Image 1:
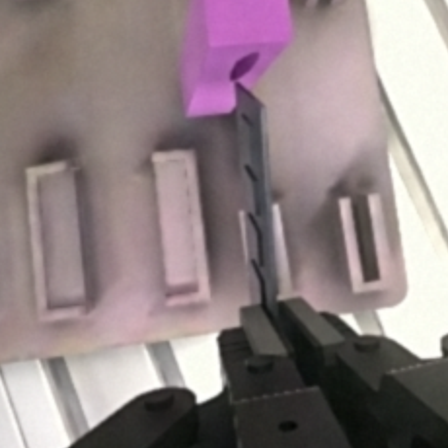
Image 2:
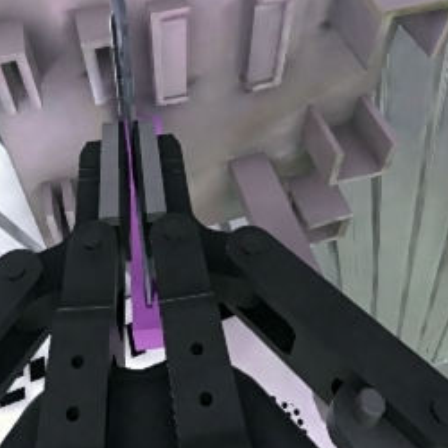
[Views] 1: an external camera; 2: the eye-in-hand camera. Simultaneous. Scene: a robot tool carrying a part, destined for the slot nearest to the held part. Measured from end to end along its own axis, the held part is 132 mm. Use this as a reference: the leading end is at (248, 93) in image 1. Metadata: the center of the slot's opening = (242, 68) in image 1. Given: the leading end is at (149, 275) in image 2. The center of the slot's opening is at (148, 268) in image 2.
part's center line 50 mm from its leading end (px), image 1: (260, 277)
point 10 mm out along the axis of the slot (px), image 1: (247, 106)
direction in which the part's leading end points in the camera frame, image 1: [-0.06, -0.96, -0.26]
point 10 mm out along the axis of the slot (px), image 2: (146, 257)
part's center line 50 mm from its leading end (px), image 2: (137, 165)
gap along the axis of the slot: 7.5 mm
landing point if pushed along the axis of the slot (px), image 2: (150, 283)
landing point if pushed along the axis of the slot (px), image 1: (244, 62)
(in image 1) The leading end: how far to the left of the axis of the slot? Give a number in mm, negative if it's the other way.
-0.7
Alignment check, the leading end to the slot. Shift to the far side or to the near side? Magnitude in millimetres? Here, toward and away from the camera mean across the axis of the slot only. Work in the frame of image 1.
far side, 6.1 mm
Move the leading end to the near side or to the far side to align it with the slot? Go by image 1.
far side
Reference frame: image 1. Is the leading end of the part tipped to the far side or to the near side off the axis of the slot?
near side
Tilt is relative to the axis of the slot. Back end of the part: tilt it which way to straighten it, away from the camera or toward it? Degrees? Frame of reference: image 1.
Toward the camera, 22°
